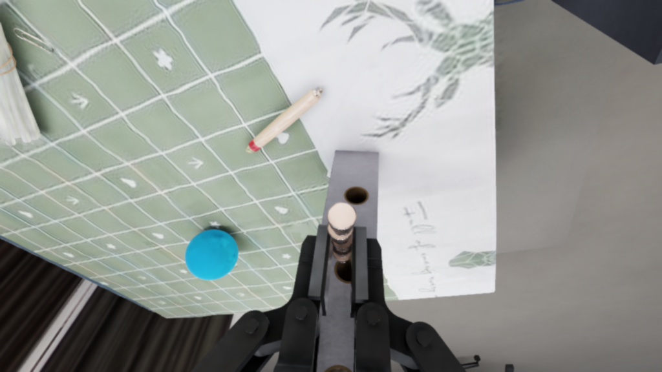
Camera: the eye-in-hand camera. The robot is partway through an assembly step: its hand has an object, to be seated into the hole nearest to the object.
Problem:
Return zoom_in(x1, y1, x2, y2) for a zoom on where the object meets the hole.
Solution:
zoom_in(310, 200, 410, 300)
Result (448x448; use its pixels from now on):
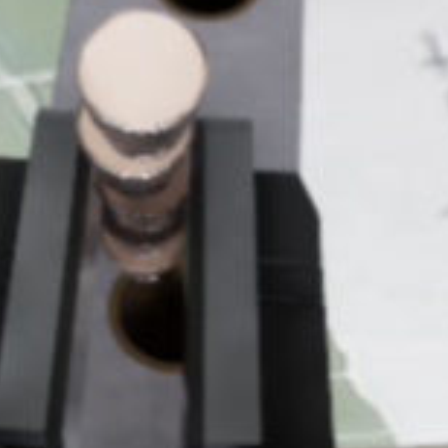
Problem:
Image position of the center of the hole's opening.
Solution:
(176, 308)
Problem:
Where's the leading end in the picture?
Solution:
(145, 253)
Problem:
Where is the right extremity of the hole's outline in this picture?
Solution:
(235, 308)
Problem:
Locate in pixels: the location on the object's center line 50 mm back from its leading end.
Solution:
(141, 157)
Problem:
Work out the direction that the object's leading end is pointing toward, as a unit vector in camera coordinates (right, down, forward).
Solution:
[0.05, 0.43, 0.90]
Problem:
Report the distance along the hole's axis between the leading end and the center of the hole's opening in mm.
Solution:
9 mm
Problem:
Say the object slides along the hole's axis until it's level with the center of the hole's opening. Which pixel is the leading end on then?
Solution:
(146, 283)
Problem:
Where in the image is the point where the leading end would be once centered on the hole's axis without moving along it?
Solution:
(176, 278)
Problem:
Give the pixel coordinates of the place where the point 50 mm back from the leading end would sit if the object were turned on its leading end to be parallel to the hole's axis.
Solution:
(138, 29)
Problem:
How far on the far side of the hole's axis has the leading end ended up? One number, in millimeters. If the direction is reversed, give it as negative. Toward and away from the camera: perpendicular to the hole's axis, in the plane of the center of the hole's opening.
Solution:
4
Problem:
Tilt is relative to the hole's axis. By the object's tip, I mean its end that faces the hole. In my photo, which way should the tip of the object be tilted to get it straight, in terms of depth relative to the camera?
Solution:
Toward the camera
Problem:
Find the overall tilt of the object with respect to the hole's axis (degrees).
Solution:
18.4°
